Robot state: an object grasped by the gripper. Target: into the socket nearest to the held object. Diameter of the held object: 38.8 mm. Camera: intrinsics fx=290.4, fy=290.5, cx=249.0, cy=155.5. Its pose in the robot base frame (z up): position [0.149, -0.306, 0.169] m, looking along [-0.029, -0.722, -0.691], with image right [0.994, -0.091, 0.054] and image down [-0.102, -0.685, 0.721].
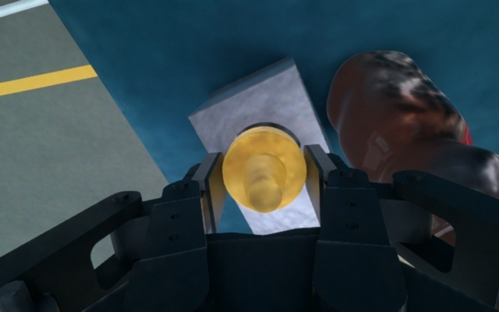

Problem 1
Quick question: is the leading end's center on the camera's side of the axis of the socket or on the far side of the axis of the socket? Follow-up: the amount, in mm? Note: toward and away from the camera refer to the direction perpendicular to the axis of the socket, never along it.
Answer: Camera's side, 0.1 mm

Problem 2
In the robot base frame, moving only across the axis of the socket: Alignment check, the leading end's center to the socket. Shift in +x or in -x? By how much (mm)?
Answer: +x, 0.6 mm

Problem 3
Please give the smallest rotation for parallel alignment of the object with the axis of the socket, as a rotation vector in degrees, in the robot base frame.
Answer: [7, -4, 3]

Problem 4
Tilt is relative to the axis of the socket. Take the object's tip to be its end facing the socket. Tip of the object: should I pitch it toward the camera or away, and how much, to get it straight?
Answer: Toward, 8°

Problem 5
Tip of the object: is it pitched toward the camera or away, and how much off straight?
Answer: Away, 8°

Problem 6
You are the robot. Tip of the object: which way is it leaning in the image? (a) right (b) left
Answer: b

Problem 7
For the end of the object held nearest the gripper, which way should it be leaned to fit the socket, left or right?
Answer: left

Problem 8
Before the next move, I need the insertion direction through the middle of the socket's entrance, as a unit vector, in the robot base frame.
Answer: [0.12, -0.41, -0.90]

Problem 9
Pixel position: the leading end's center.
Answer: (263, 163)

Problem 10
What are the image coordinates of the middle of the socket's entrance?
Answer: (266, 158)

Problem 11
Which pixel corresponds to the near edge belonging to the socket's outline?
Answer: (271, 122)

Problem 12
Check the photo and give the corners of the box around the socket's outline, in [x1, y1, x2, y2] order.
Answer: [229, 122, 303, 190]

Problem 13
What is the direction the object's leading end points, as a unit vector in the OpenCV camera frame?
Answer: [0.04, -0.25, 0.97]

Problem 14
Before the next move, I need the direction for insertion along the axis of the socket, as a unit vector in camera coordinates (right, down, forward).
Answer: [0.11, -0.38, 0.92]

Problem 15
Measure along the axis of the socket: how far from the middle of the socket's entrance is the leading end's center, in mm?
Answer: 7.7 mm

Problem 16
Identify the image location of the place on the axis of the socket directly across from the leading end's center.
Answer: (265, 163)

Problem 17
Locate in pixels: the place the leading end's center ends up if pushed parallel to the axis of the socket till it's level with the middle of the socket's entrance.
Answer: (264, 157)

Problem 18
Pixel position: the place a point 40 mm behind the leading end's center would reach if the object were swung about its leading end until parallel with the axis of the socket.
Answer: (257, 205)
